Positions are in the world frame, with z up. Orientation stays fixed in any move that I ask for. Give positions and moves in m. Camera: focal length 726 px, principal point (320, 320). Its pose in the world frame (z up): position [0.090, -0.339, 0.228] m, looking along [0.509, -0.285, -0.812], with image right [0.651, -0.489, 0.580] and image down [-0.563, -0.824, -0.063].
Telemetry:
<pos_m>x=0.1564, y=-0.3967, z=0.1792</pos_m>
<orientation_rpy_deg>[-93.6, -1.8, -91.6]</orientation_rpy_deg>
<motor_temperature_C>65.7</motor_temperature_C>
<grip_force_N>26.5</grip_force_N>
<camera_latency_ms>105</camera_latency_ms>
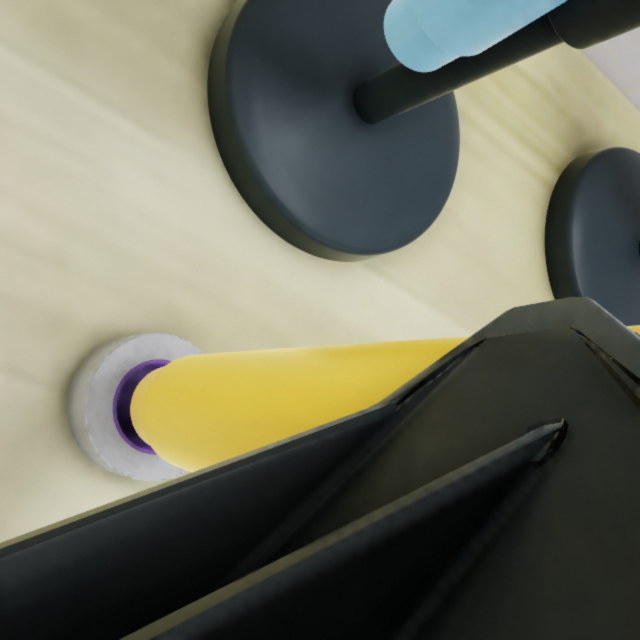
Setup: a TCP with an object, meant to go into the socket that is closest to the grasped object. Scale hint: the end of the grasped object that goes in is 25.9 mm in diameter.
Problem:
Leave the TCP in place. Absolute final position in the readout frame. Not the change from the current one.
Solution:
x=0.1564, y=-0.3967, z=0.1792

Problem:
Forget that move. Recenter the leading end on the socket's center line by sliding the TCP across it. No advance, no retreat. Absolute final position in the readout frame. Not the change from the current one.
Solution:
x=0.1580, y=-0.3981, z=0.1792
